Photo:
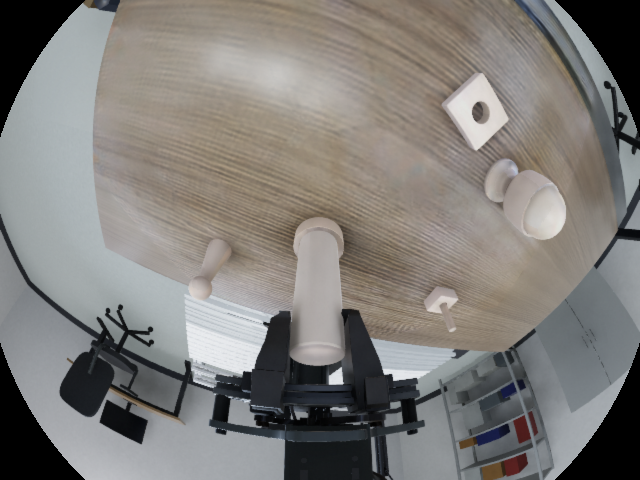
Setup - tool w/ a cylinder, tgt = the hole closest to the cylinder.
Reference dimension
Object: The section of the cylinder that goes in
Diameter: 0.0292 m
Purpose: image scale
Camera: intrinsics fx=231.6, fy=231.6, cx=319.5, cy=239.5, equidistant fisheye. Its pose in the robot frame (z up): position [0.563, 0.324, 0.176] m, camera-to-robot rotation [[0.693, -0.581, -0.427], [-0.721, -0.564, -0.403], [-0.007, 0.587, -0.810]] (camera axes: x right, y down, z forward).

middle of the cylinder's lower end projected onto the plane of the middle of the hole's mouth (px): (318, 242)
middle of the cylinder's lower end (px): (318, 245)
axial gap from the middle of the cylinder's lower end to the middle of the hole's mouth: 3.7 mm
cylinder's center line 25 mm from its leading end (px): (318, 268)
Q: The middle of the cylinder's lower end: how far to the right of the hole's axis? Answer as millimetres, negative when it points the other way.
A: -0.3
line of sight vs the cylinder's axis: 39°
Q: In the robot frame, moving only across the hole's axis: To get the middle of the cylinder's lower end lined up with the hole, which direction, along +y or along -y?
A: -y
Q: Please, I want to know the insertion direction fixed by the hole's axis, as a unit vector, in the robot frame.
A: [0.00, 0.00, -1.00]
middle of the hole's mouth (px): (318, 248)
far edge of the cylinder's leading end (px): (318, 259)
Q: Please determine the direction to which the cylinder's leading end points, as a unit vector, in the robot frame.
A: [0.02, 0.03, -1.00]
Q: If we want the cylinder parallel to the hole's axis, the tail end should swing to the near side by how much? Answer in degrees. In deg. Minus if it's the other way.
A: 2
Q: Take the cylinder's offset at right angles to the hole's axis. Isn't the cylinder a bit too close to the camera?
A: Yes
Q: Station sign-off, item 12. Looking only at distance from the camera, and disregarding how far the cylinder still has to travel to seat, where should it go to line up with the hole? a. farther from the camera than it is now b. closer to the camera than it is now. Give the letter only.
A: a
